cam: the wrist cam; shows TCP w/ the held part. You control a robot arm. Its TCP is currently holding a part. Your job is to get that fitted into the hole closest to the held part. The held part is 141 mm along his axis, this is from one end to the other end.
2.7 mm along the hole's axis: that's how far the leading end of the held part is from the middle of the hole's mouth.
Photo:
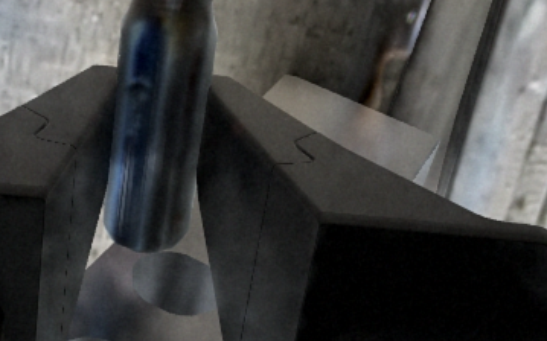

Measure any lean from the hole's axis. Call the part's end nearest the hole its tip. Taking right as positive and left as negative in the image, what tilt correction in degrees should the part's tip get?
-5.6°
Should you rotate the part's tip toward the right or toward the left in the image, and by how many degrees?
Toward the left, 5.6°
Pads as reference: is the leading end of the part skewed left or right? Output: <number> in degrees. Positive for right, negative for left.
-0.4
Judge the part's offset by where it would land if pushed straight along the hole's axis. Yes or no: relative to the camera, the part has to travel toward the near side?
Yes
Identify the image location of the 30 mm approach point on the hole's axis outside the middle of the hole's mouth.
(220,131)
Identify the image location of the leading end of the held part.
(143,237)
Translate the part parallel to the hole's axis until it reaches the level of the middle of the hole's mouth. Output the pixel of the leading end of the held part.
(139,249)
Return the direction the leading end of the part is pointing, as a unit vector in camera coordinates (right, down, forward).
[-0.08, 0.85, 0.52]
